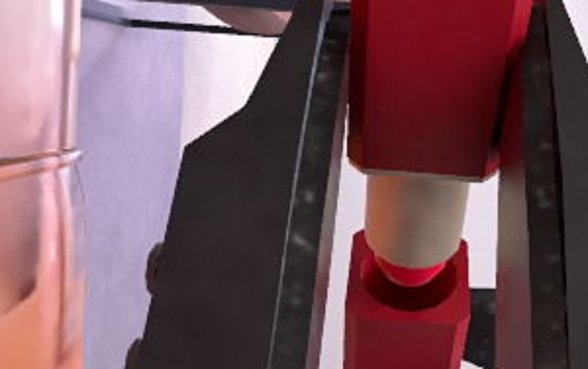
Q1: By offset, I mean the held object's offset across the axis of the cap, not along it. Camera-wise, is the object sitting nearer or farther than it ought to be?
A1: nearer
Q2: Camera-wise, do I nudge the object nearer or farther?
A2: farther
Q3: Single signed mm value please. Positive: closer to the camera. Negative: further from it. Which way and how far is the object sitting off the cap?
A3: 2
